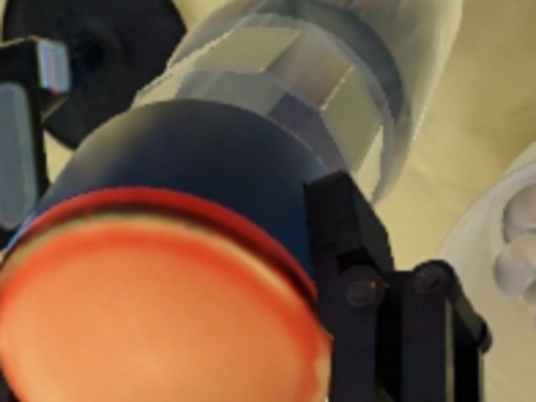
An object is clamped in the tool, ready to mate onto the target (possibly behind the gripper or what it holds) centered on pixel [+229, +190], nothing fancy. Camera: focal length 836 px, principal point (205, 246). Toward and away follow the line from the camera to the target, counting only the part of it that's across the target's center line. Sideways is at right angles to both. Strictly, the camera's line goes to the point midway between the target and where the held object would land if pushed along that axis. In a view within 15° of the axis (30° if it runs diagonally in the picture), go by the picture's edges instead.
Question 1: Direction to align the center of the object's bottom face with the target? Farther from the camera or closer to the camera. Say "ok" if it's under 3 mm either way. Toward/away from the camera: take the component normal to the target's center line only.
Closer
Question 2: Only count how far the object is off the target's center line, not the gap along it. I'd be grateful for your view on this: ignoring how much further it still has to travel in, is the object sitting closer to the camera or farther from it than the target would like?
farther
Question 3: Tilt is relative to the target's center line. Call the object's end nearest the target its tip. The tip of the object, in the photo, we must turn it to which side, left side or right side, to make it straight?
right
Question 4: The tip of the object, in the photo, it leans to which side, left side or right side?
left
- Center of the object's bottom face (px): (201, 238)
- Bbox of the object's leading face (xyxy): [59, 96, 353, 357]
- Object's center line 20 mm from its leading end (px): (179, 291)
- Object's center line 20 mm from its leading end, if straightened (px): (165, 285)
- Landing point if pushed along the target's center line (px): (219, 215)
